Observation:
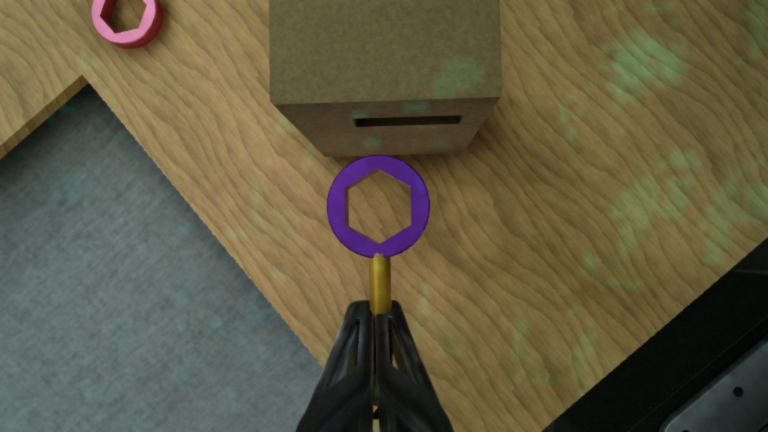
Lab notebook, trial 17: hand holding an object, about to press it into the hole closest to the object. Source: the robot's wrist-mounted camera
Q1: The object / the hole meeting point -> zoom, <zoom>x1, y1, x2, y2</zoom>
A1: <zoom>150, 40, 470, 360</zoom>
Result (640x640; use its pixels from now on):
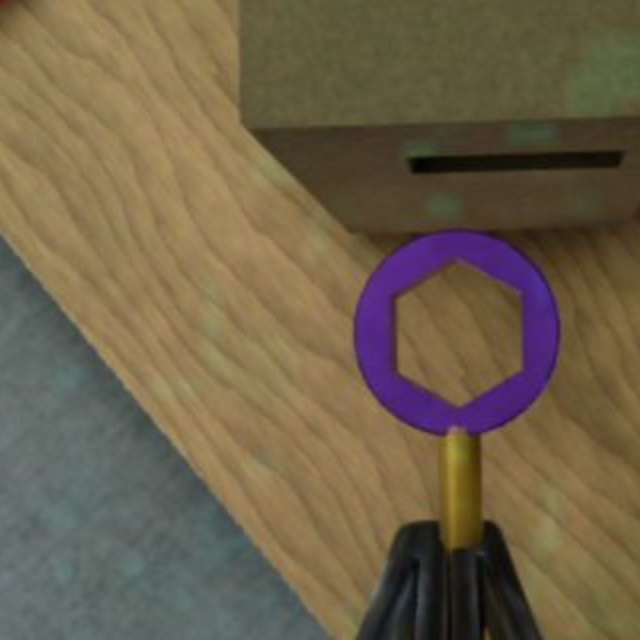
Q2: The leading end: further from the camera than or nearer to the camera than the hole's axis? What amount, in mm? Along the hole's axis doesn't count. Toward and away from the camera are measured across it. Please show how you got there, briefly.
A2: Leading end at [456, 231], hole at [515, 162]
Gap along the axis ≈ 8.8 mm
Pushed straight in, it lands at [454, 151]
Its miss has a component of 12.8 px nearer to the camera
Scale that way ≈ 2.48 px/mm
Offset = 12.8 / 2.48 = 5.2 mm
=> 5.2 mm nearer
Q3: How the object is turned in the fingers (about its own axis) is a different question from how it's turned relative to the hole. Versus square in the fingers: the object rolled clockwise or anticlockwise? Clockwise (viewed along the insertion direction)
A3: Anticlockwise
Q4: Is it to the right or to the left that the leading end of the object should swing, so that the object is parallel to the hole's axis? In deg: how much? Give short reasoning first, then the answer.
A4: Leading end at [456, 231]
30 mm back along its center line: [459, 510]
If it were straight, that would be at [461, 511]
The difference has a component of 1.7 px to the left
At about 9.36 px/mm, that's 1.7 / 9.36 = 0.2 mm
Its rear end leans asin(0.2 / 30) = 0° that way
=> 0°
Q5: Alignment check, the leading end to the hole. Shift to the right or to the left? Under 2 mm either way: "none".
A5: Right
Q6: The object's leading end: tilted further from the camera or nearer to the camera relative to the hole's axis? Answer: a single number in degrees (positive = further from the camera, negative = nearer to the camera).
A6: -2
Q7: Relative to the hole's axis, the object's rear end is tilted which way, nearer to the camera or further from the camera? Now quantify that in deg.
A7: 2° further
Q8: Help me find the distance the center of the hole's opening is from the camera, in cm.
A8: 10.2 cm
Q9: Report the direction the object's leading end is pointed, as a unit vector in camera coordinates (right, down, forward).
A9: [-0.01, -1.00, 0.02]
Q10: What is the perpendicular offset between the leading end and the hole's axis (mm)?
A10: 8.4
